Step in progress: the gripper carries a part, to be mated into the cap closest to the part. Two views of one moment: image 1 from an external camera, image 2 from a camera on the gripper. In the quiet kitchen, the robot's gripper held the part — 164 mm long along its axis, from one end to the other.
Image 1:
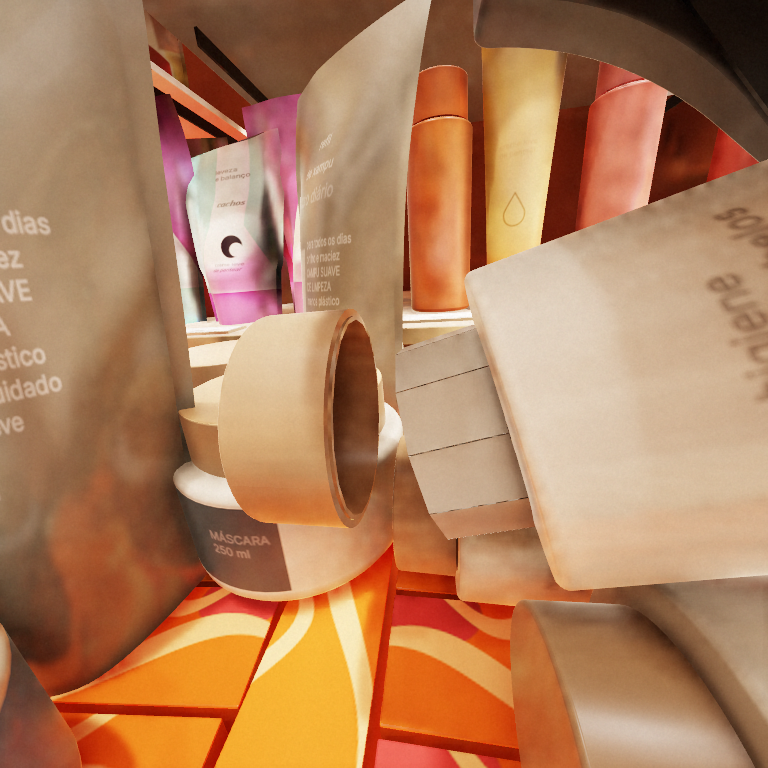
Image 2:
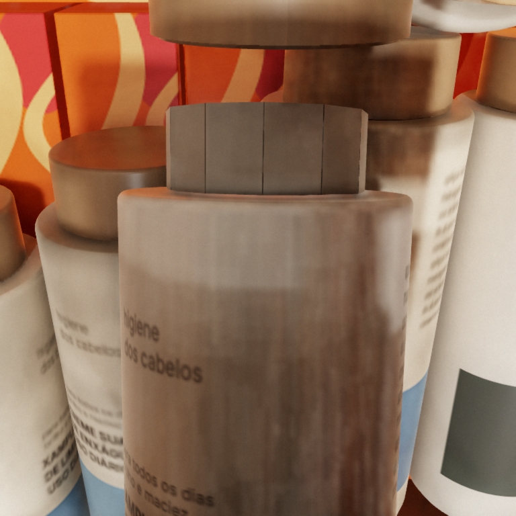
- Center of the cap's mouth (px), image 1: (362, 414)
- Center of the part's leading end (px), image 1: (429, 436)
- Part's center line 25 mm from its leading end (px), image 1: (554, 407)
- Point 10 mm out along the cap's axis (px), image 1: (407, 414)
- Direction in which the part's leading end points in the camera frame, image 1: [-0.92, 0.27, 0.29]
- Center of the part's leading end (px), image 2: (266, 112)
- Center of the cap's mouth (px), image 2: (279, 36)
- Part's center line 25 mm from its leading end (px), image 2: (264, 237)
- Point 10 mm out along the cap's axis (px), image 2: (278, 93)
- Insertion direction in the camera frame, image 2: [0.00, -0.90, -0.44]
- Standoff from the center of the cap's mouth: 14.4 mm
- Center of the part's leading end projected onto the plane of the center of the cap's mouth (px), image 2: (267, 34)
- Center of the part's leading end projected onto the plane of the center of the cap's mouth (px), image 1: (363, 436)
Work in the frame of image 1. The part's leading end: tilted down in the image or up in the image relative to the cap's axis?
Down
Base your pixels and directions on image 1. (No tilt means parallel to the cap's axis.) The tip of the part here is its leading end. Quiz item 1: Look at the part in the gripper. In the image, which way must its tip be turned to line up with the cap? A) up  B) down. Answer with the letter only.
A
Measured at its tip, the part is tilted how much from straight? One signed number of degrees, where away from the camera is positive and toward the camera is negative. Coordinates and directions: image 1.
+10°
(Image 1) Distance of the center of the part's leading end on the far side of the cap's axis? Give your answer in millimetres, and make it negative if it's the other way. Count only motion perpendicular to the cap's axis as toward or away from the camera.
+0.7
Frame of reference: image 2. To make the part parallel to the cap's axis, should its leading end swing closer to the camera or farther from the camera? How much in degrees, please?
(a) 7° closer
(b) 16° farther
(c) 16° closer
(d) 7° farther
c
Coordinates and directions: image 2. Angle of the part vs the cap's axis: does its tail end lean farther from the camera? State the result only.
No
